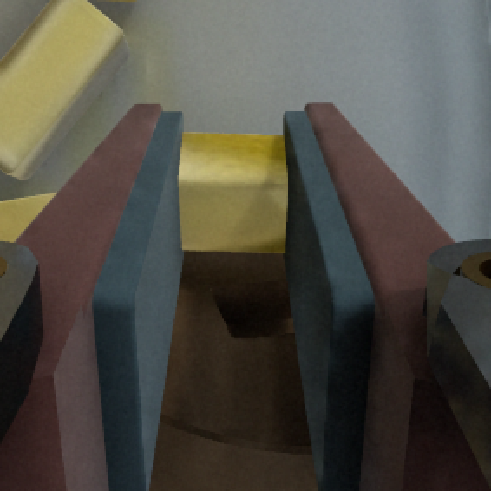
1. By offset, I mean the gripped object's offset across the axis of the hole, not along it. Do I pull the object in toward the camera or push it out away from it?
Pull it in toward the camera, 4.7 mm.
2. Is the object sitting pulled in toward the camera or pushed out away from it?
Pushed out away from the camera, 4.7 mm.
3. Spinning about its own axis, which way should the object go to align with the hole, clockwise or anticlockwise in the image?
It should go anticlockwise.
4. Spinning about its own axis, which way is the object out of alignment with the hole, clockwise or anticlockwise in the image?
It's out clockwise.
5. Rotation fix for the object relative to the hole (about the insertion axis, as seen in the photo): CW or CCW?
CCW
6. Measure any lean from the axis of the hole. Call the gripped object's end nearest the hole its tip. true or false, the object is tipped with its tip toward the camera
false
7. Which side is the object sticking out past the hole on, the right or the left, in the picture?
left
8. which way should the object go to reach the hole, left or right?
right
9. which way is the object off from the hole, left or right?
left
